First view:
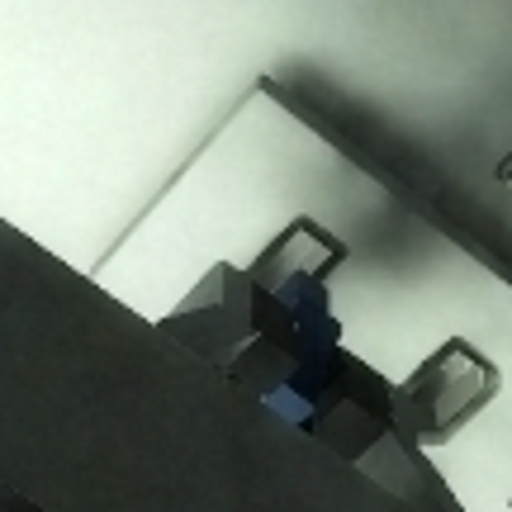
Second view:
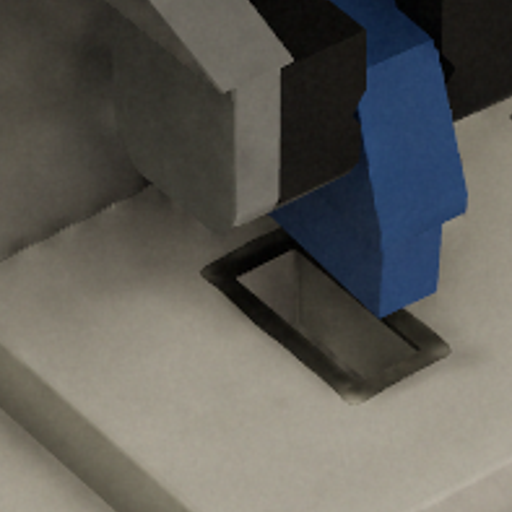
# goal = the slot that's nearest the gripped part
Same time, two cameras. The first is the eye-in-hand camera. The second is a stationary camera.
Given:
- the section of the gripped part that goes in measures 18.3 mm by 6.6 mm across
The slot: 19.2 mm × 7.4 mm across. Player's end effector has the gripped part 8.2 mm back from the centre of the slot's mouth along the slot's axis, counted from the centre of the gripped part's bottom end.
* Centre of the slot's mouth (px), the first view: [281, 278]
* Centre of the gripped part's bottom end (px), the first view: [279, 312]
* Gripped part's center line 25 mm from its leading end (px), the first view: [272, 405]
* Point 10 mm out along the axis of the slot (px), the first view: [280, 306]
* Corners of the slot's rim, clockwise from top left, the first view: [301, 228], [333, 253], [263, 326], [230, 302]
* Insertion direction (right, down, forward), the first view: [0.06, -0.37, 0.93]
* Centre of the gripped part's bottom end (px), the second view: [347, 247]
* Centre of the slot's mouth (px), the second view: [326, 312]
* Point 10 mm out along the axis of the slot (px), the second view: [324, 227]
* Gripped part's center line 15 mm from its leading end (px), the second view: [355, 122]
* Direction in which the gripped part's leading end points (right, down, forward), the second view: [-0.07, 0.77, 0.64]
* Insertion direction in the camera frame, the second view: [-0.01, 0.79, 0.62]
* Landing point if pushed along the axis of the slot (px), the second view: [348, 317]
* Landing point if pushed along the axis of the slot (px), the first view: [280, 288]
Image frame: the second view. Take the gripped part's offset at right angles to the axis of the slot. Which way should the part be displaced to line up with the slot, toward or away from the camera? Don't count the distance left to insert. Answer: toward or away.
away
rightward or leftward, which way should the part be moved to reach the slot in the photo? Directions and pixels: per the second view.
leftward
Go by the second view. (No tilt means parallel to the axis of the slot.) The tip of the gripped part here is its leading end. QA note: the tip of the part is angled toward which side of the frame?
Left
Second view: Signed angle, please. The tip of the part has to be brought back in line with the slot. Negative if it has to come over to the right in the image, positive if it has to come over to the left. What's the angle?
-3°
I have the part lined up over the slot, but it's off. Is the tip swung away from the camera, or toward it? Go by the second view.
Away from the camera.
